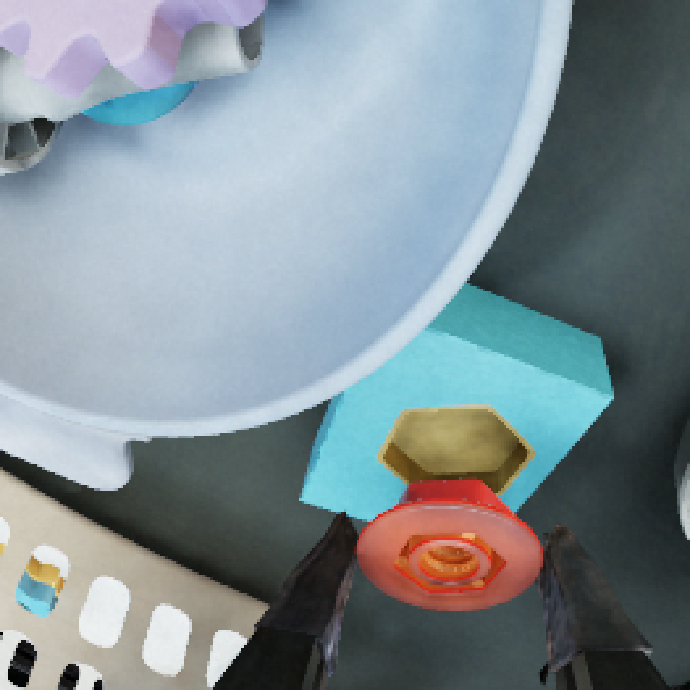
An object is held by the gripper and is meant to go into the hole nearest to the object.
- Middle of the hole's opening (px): (455,456)
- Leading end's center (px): (451,518)
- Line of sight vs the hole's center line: 48.8°
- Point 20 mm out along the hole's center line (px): (452,528)
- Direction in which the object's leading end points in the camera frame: [-0.01, -0.60, 0.80]
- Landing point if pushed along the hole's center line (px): (453,456)
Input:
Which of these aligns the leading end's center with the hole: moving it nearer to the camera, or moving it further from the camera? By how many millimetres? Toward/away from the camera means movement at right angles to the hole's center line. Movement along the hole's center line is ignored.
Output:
0.0 mm
